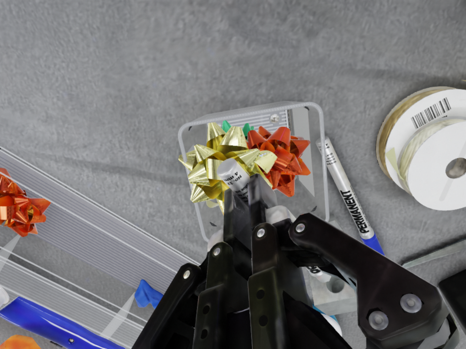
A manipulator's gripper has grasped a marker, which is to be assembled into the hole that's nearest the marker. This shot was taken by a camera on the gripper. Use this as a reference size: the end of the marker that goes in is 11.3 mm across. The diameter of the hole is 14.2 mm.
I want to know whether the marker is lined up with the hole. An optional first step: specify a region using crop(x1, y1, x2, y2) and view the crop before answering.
crop(300, 240, 400, 340)
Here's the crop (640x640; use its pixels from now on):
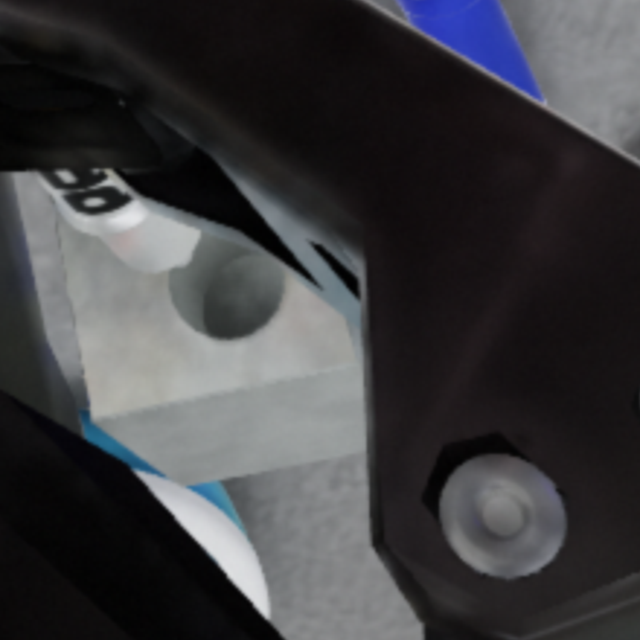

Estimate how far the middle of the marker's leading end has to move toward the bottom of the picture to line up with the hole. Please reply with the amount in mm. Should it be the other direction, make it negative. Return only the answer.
1.9

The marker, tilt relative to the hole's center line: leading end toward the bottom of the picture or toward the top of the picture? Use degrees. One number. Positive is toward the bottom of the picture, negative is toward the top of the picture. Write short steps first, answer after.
Leading end at [183, 258]
10 mm back along its center line: [149, 220]
If it were straight, that would be at [153, 230]
The difference has a component of 10.6 px toward the top of the picture
At about 8.36 px/mm, that's 10.6 / 8.36 = 1.3 mm
Its tail end leans asin(1.3 / 10) = 7° that way, so its leading end points toward the bottom of the picture
So: 7
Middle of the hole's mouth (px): [225, 280]
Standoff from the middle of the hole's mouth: 4.5 mm
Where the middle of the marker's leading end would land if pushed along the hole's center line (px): [196, 270]
